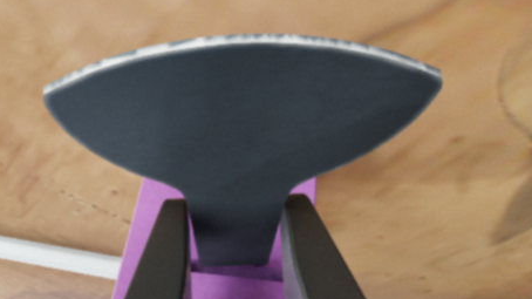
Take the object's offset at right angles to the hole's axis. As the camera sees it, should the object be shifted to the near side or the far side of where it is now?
the near side

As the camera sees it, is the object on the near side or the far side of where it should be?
the far side

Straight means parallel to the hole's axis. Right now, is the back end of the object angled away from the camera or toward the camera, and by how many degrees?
Toward the camera, 12 degrees

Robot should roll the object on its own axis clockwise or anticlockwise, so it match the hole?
clockwise

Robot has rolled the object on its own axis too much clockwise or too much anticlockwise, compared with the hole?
anticlockwise
